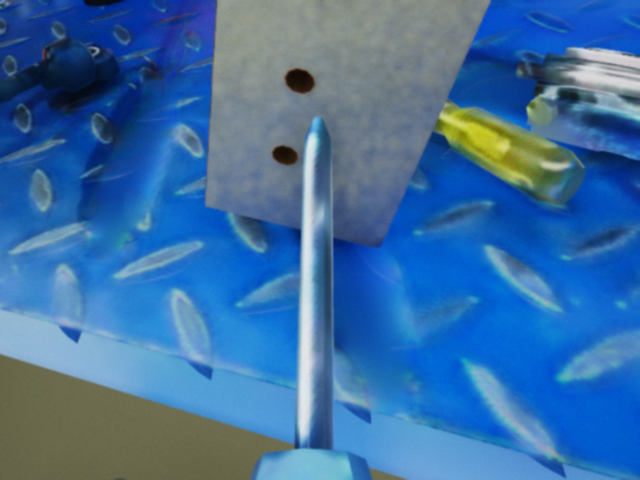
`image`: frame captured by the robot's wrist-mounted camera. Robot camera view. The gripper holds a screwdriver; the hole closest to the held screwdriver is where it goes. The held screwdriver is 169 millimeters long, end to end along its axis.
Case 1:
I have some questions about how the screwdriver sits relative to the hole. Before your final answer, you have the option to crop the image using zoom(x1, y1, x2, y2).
zoom(200, 10, 410, 220)
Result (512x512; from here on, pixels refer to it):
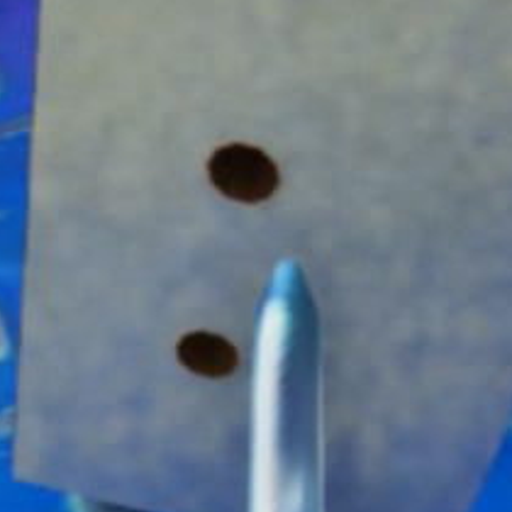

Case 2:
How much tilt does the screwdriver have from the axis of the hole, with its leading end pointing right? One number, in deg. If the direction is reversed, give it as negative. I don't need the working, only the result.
-10

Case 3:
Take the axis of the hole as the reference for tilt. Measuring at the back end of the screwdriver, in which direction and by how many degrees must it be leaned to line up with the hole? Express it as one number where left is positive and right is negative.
+10°

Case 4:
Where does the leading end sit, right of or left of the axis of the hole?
right

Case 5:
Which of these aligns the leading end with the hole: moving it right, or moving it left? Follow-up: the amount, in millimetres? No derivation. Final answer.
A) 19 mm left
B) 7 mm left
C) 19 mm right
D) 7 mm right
B

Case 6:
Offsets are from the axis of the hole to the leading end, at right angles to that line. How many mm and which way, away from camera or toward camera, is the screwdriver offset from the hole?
4 mm toward the camera.

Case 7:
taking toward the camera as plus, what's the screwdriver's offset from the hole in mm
+4 mm

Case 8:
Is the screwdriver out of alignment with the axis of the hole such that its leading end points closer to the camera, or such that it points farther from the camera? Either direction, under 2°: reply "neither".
closer

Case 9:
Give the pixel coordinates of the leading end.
[287, 267]

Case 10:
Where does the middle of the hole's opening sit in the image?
[243, 173]

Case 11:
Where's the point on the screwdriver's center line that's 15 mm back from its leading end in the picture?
[287, 393]

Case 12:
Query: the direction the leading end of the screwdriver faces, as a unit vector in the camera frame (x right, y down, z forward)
[0.00, -0.83, 0.55]

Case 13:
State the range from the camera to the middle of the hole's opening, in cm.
13.8 cm

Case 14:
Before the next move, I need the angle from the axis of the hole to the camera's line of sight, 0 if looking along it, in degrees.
32

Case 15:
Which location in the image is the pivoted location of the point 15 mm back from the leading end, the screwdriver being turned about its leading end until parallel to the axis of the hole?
[262, 372]

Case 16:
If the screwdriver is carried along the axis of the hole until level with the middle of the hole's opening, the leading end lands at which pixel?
[313, 162]
